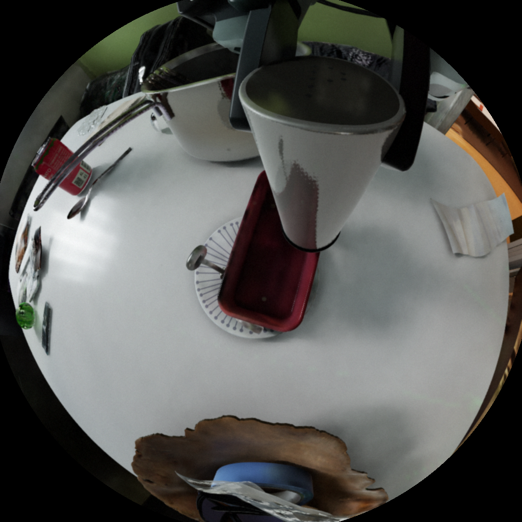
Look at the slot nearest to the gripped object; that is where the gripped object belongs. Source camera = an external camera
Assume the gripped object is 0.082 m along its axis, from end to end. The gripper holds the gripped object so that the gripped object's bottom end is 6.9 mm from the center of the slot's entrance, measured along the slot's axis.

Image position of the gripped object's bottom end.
[311, 223]
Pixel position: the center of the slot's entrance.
[279, 238]
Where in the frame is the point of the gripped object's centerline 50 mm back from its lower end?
[317, 170]
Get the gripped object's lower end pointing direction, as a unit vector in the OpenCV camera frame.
[0.20, 0.14, 0.97]
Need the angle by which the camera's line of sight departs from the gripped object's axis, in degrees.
20°
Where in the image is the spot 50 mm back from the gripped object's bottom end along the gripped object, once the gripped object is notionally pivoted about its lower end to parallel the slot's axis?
[332, 164]
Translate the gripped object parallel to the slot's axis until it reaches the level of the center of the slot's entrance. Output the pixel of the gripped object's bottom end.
[309, 227]
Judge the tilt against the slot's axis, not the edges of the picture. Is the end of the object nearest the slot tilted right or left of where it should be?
right
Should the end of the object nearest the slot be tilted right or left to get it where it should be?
left
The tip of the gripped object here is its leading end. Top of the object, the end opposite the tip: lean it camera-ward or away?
Away
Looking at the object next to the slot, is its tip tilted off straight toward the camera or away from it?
Its tip is tilted off away from the camera.
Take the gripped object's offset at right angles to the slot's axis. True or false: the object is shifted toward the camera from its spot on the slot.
False
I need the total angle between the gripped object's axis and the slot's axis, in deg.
7°
